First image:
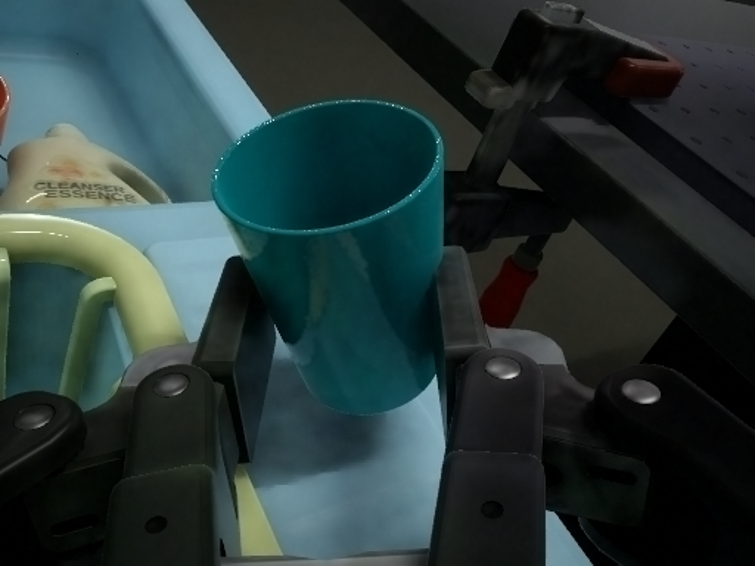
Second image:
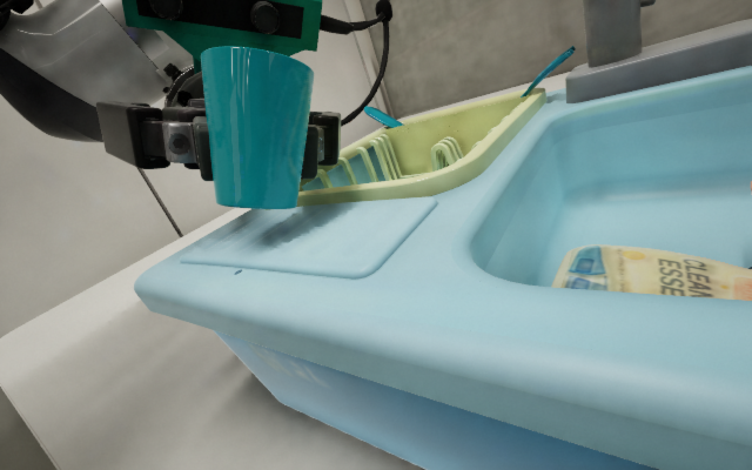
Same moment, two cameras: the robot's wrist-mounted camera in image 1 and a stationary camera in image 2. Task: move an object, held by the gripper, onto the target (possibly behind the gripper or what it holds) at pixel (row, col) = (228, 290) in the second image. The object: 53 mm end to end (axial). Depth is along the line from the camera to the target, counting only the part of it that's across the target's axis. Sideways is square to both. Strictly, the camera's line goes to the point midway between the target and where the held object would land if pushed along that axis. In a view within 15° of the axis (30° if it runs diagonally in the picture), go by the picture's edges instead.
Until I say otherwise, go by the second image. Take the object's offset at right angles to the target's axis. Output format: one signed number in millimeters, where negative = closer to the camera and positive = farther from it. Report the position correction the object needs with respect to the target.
1.3
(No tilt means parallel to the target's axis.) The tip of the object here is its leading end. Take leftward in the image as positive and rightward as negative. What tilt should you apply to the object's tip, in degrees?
-26.2°
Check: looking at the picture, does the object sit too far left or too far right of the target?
Too far left
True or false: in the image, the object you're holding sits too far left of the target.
True
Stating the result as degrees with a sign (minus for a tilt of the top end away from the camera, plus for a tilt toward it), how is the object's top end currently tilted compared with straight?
-6.4°
